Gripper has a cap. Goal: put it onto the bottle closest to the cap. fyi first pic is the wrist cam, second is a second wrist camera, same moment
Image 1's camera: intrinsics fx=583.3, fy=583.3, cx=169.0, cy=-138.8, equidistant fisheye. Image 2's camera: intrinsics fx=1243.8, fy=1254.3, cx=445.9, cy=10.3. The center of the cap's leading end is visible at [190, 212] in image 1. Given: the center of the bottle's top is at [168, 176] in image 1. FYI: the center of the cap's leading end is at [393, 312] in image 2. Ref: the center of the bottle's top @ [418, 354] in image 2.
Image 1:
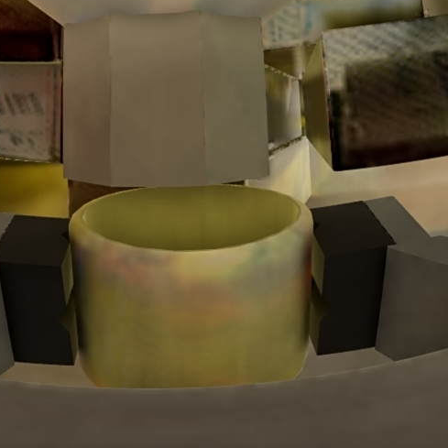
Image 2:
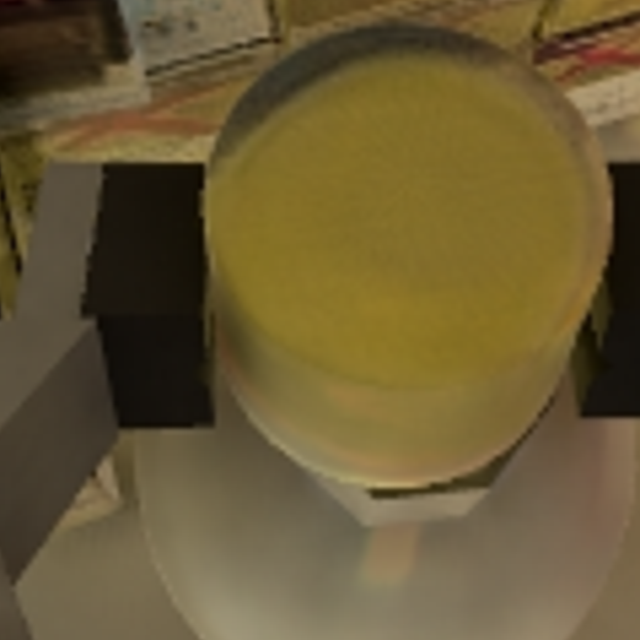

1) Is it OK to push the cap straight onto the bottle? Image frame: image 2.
Not yet. Swing the cap's tail end 9 deg toward the bottom of the picture, pivoting on its leading end. Shift the cap 0.0030 m to the right and 0.0026 m toward the bottom of the picture. Then slide it straight on.
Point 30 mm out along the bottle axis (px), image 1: [173, 372]
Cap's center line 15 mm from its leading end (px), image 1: [192, 302]
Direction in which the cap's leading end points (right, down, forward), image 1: [-0.03, -0.96, 0.28]
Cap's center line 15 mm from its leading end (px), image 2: [403, 238]
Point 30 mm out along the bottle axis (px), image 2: [449, 264]
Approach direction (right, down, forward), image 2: [-0.10, 0.47, 0.87]
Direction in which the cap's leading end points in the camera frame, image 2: [-0.09, 0.61, 0.79]
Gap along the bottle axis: 0.0057 m
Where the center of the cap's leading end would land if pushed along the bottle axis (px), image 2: [389, 327]
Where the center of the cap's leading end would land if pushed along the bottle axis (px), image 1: [189, 173]

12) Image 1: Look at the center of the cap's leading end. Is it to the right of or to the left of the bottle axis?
Right

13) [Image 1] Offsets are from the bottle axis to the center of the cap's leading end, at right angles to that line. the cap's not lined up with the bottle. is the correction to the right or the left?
to the left

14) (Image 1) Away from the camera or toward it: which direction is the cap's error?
Away from the camera.

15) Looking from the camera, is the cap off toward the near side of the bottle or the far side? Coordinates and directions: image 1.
Far side
